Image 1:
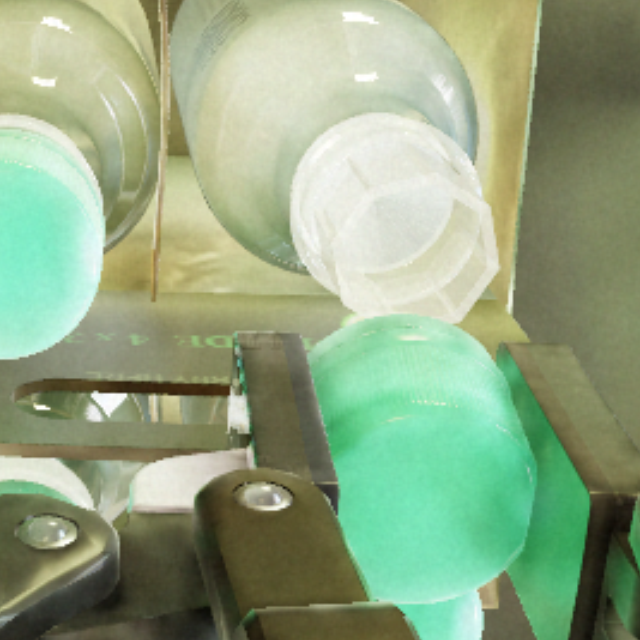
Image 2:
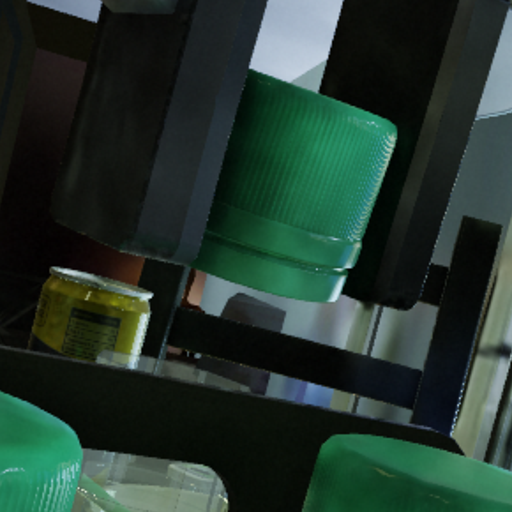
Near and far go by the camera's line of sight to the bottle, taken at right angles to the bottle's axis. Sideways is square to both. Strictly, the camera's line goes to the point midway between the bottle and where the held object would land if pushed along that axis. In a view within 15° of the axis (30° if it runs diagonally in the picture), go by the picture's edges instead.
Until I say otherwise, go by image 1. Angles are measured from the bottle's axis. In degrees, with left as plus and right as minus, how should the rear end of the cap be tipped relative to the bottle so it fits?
-6°
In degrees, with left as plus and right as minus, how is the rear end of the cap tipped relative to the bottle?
+6°
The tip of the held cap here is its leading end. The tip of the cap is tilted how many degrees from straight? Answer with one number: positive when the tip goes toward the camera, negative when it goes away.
+7°
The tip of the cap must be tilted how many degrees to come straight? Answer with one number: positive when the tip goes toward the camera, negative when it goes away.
-7°
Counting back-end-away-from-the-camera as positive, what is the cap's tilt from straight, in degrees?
7 degrees
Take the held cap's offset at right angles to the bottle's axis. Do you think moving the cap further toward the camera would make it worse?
No
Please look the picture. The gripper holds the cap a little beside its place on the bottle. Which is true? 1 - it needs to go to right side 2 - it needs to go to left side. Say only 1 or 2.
1
